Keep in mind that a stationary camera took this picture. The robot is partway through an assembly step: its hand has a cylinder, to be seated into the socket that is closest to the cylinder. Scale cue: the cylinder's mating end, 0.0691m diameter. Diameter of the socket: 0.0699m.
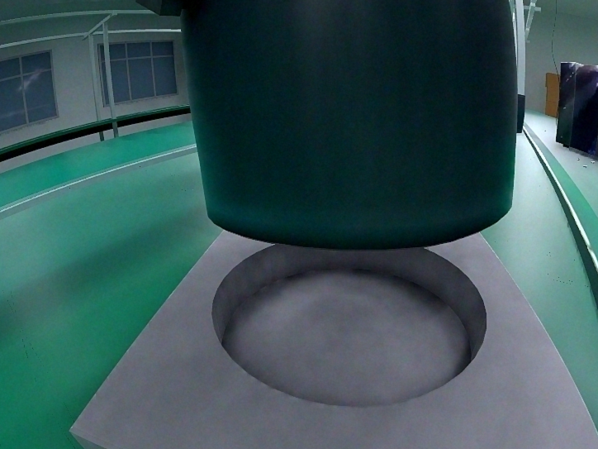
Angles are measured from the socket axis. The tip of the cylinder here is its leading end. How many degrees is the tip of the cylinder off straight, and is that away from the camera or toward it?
4.9°, toward the camera
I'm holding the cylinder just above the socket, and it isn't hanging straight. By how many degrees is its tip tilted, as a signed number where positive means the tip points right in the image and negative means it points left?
3.5°
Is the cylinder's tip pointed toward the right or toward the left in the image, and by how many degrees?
Toward the right, 3.5°
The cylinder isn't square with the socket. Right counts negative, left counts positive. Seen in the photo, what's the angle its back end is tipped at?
3.5°
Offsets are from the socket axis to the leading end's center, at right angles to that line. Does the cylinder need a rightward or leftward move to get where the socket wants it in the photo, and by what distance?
Leftward, 0.7 mm
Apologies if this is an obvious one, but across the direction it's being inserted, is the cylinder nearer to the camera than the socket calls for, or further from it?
further
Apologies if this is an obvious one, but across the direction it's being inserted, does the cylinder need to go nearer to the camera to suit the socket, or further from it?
nearer
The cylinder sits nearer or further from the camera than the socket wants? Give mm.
Further, 4.2 mm.
